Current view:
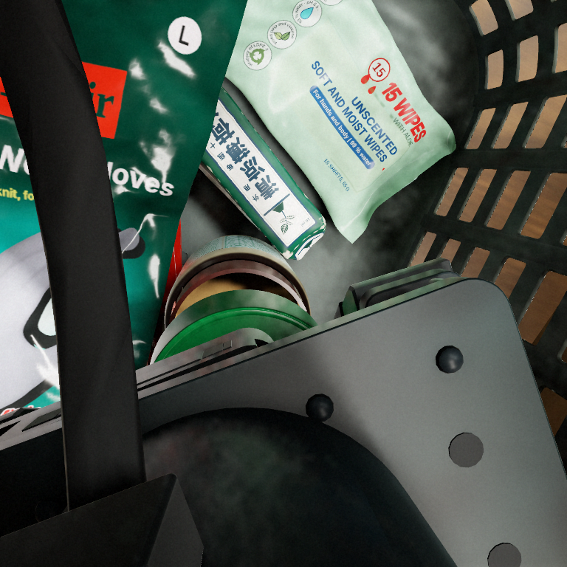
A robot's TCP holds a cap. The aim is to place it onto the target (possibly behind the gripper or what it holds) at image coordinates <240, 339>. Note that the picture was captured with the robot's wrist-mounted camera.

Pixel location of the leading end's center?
(243, 378)
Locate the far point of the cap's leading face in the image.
(250, 458)
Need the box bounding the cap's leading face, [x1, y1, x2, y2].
[149, 289, 332, 458]
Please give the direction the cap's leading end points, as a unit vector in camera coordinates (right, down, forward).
[-0.15, -0.24, 0.96]
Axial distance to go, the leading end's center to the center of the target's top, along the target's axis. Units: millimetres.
23.1 mm
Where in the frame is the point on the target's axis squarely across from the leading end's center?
(242, 360)
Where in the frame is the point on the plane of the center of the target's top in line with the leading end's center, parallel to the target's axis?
(241, 354)
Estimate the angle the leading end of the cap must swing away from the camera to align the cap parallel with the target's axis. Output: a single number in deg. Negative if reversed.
1
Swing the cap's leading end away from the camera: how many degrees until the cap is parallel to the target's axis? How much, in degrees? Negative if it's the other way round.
1
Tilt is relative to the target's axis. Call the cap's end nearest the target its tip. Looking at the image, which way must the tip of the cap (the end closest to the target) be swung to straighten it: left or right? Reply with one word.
right
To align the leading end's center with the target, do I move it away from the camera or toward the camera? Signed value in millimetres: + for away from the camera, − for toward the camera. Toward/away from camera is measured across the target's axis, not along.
-6.8
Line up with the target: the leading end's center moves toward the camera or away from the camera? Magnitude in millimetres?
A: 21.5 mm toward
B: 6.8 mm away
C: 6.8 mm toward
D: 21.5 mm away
C
